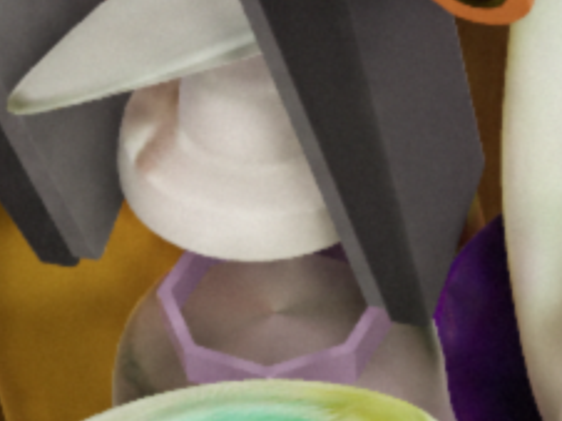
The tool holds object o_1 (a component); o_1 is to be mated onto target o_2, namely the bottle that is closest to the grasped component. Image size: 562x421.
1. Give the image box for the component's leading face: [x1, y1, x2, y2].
[120, 76, 404, 267]
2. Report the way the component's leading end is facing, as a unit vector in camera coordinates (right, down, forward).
[0.07, 0.67, 0.74]
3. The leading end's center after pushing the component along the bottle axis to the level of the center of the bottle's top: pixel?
(274, 279)
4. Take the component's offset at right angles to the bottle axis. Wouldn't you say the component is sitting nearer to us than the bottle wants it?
No
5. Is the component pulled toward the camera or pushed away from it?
pushed
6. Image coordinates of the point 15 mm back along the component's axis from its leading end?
(252, 61)
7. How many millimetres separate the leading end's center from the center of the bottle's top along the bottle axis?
17.0 mm
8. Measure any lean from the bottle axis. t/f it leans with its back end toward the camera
false
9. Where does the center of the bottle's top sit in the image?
(274, 290)
